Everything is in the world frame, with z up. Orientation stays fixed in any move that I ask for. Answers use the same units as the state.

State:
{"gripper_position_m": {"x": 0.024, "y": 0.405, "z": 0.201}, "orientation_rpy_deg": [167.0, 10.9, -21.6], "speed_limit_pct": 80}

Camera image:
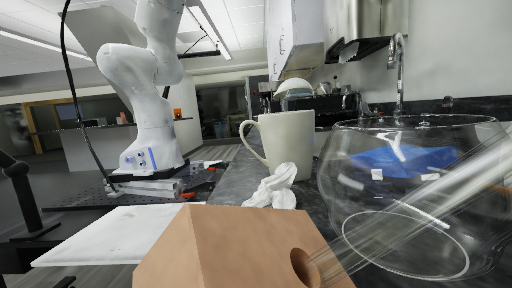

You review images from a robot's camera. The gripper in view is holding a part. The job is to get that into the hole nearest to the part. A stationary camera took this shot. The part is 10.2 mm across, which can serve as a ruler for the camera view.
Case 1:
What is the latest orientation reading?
[167.0, 10.9, -21.6]

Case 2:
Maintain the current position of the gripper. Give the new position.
{"x": 0.024, "y": 0.405, "z": 0.201}
